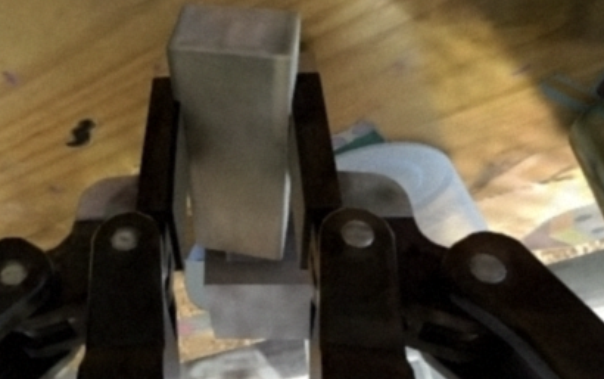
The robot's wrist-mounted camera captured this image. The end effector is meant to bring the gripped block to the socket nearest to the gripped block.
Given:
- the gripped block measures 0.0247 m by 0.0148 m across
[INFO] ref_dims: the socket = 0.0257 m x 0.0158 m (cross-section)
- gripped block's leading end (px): [242, 232]
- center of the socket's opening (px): [269, 236]
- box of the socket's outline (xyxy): [225, 211, 315, 261]
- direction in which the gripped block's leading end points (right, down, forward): [0.10, 0.67, 0.74]
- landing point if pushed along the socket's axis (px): [243, 238]
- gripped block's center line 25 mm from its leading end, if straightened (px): [240, 189]
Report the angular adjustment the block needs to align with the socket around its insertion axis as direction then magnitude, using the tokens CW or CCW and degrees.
CCW 11
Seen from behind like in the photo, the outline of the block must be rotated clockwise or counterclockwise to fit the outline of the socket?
counterclockwise
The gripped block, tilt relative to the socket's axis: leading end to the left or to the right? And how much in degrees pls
0°
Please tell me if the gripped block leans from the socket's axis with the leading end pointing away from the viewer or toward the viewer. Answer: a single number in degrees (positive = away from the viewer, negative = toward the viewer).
-6
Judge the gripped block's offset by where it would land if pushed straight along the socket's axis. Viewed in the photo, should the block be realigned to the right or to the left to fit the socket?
Right
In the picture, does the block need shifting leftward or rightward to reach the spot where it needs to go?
It needs shifting rightward.
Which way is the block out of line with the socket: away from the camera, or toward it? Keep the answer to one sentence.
It is out of line toward the camera.
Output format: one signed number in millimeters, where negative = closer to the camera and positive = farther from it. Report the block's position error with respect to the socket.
-0.8
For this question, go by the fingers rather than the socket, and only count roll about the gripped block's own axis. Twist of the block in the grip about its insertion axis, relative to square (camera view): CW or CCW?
CW
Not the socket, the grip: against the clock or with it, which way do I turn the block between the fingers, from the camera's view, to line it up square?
against
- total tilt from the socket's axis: 6°
